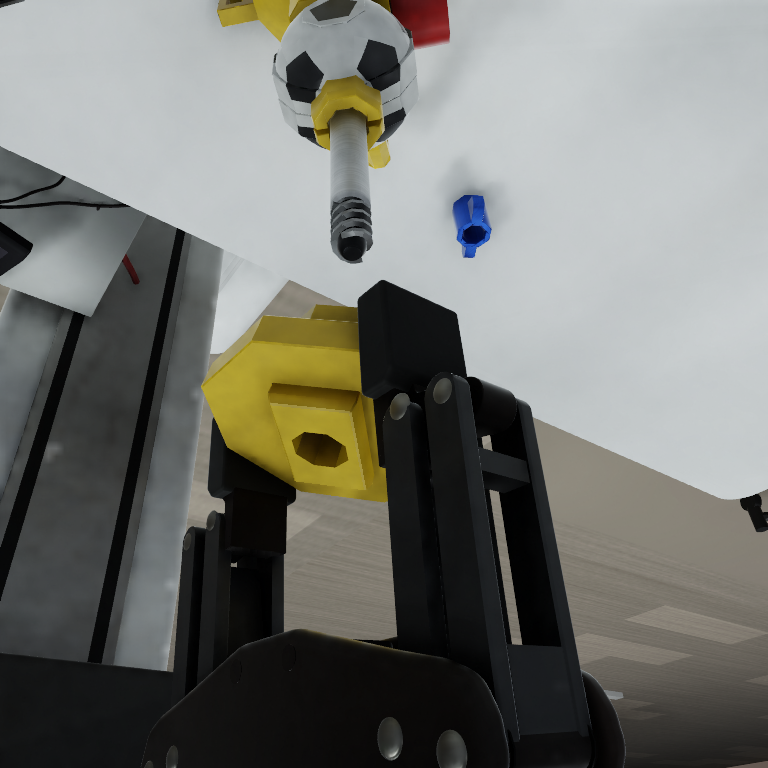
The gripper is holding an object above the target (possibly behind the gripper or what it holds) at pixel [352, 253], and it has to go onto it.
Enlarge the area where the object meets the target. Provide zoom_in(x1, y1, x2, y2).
zoom_in(210, 220, 490, 500)
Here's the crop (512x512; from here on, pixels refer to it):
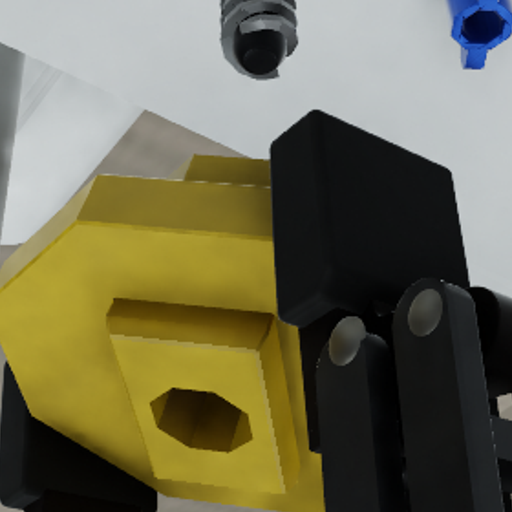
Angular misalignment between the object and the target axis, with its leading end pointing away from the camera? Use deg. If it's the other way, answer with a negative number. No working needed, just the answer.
4
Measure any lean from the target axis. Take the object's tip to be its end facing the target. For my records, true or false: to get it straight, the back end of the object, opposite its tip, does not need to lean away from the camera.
False
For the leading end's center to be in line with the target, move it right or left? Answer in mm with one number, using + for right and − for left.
0.8
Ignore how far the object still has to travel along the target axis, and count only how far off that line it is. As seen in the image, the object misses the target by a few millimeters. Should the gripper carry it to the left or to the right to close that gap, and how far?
To the right, 0.8 mm
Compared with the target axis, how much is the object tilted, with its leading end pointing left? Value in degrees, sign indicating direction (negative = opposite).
-15
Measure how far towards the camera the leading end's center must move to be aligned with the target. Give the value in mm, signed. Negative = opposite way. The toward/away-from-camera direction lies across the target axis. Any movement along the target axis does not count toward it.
6.3
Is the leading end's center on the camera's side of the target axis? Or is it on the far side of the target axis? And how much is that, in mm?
6.3 mm to the far side
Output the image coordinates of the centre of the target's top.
[259, 61]
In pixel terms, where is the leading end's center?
[259, 244]
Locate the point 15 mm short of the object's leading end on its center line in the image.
[228, 338]
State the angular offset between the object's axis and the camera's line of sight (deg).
48
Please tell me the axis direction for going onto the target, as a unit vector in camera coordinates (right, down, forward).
[-0.05, -0.80, 0.60]
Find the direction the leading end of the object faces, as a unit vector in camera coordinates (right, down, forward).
[0.20, -0.74, 0.64]
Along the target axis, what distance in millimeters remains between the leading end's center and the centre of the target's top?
25.2 mm
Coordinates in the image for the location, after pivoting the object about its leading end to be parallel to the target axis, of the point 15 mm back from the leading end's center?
[262, 346]
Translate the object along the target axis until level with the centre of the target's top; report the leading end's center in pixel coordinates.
[255, 97]
